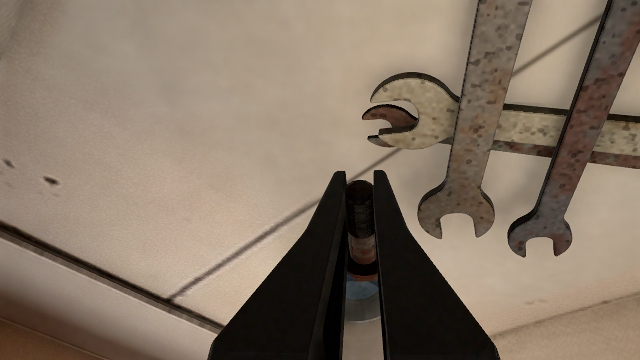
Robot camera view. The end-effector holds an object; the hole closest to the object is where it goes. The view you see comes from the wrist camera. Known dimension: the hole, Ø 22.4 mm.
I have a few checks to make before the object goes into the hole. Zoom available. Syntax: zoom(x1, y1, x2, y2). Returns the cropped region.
zoom(270, 150, 440, 320)
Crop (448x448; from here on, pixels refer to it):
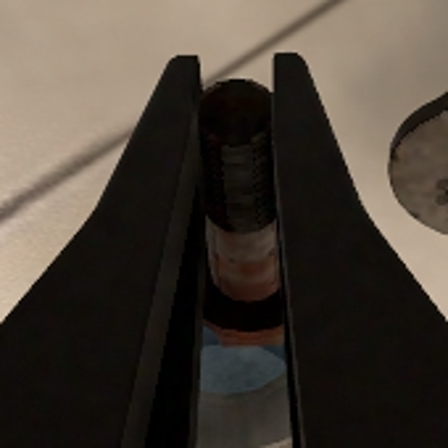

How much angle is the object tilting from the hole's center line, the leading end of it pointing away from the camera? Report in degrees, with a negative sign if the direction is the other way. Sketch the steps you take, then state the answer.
If it were straight, the object would be seen about 32° from end-on
It's seen about 31° from end-on
Its tail end leans 32 - 31 = 1° toward the camera, so its leading end points away from the camera
Answer: 1

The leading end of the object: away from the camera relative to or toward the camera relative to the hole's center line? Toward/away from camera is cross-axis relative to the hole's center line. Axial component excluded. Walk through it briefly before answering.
Leading end at (251, 304), hole at (225, 321)
Gap along the axis ≈ 7.1 mm
Pushed straight in, it lands at (252, 331)
Its miss has a component of 10.5 px toward the camera
Scale that way ≈ 6.17 px/mm
Offset = 10.5 / 6.17 = 1.7 mm
Answer: Toward

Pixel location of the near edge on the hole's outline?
(229, 394)

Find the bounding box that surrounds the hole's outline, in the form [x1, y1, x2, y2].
[147, 255, 305, 392]

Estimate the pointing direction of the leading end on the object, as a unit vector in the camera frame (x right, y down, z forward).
[0.11, 0.64, 0.76]

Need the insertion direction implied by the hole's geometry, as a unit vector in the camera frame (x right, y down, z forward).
[0.09, 0.65, 0.75]

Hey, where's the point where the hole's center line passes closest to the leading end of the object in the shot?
(224, 294)
